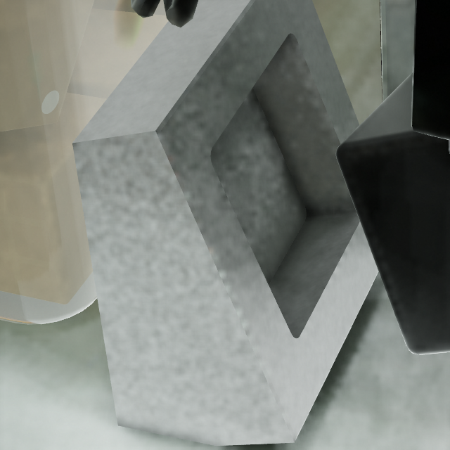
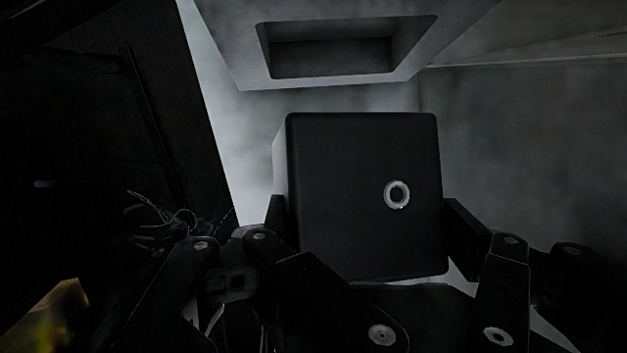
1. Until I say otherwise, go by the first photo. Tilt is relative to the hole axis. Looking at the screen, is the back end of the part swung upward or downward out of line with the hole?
upward

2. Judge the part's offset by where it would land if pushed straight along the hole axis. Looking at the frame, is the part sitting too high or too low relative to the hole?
Too low

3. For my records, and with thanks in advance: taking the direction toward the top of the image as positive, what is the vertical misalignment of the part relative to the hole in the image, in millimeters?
-11.5 mm

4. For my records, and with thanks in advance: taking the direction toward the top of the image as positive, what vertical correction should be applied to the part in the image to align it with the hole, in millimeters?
+11.5 mm

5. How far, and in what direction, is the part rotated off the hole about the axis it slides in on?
10.2 degrees clockwise

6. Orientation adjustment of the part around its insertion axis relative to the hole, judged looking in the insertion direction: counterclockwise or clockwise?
counterclockwise

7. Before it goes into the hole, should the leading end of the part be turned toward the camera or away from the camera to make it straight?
toward

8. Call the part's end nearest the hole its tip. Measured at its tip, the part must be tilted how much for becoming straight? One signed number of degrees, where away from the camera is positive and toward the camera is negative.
-2.6°

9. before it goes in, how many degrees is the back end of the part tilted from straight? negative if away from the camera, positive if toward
+2.6°

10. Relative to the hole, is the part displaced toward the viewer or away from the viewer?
Away from the viewer

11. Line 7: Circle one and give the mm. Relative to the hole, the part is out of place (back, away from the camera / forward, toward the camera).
Back, away from the camera, 9.1 mm
